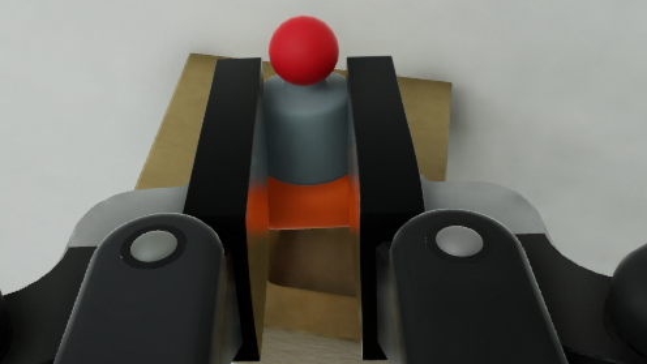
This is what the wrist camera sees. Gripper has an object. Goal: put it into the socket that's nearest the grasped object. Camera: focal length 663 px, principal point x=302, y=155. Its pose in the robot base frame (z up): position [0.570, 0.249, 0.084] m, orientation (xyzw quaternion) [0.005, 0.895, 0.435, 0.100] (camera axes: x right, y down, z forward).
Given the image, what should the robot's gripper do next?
Swing the object's rear end 19° to the near side, pivoting on its leading end. Twist it 12° clockwise, as seen from its rear end. Shift the object 3.6 mm right and 3.1 mm to the far side. Then guide it straight in.
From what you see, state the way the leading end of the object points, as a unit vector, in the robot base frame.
[0.00, 0.95, 0.31]
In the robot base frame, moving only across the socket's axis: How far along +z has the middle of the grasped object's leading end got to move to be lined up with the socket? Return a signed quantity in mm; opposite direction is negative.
-3.6
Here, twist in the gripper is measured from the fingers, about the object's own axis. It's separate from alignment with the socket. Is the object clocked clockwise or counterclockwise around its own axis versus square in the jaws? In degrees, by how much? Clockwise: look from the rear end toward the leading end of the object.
counterclockwise, 1°
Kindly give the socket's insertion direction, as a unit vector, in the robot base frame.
[0.08, 1.00, 0.00]
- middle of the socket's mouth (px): x=330, y=230
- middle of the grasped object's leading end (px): x=309, y=198
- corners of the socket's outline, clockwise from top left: x=284, y=168, x=397, y=184, x=384, y=302, x=256, y=282
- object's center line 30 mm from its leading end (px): x=301, y=24
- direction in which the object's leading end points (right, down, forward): [0.04, 0.83, 0.55]
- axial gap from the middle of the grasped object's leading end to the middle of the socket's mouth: 15.1 mm
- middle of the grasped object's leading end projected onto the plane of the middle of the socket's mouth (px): x=310, y=245
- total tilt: 19°
